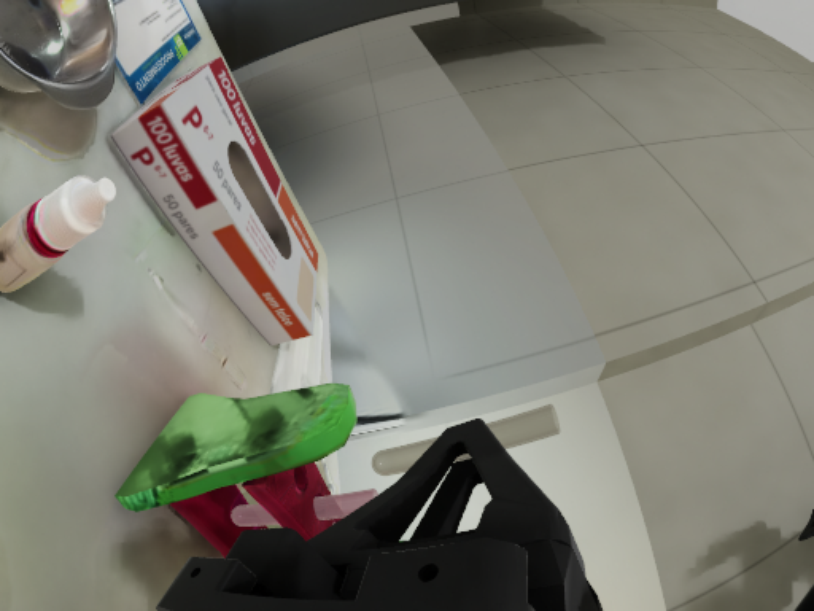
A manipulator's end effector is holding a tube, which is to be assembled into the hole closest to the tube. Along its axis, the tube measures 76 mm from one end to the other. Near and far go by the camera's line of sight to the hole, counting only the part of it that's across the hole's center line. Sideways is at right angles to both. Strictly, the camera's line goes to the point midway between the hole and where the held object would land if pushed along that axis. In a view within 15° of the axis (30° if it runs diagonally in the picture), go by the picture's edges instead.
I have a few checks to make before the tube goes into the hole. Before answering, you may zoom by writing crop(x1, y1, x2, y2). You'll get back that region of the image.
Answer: crop(250, 350, 480, 580)
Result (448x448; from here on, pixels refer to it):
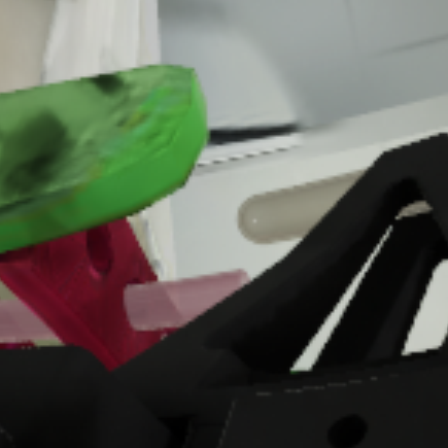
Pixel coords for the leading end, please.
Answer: (241, 223)
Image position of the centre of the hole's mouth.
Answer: (100, 244)
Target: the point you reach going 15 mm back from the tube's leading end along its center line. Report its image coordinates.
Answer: (301, 211)
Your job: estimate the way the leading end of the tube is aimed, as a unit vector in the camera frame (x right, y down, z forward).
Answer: [-0.85, 0.36, 0.39]
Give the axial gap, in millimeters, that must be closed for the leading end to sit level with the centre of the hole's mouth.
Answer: 31 mm
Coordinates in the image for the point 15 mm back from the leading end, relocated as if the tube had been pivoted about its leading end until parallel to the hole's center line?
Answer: (309, 210)
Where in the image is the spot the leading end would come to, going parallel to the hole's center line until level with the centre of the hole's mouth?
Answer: (109, 243)
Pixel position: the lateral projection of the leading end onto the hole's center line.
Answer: (235, 223)
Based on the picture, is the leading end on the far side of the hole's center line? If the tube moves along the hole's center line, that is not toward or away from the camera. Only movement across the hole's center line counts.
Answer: Yes
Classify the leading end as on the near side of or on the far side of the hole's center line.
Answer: Far side
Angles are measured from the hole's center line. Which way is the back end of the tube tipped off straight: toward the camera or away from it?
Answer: The back end is tipped toward the camera.
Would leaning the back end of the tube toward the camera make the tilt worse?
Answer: Yes
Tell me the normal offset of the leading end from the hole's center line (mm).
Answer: 5
